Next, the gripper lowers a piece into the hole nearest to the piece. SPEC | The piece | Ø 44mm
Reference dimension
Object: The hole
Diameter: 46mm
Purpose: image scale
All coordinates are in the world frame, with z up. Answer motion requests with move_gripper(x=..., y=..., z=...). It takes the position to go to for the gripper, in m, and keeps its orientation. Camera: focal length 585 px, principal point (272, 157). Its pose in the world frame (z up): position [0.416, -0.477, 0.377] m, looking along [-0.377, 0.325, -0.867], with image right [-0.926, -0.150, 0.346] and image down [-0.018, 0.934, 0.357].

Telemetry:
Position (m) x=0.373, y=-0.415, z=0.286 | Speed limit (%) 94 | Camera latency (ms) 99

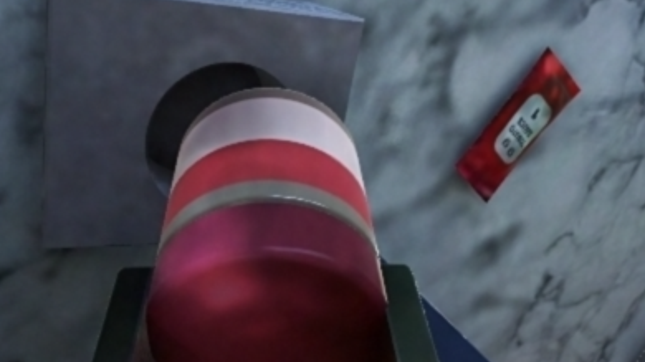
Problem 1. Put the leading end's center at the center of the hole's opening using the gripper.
move_gripper(x=0.376, y=-0.411, z=0.262)
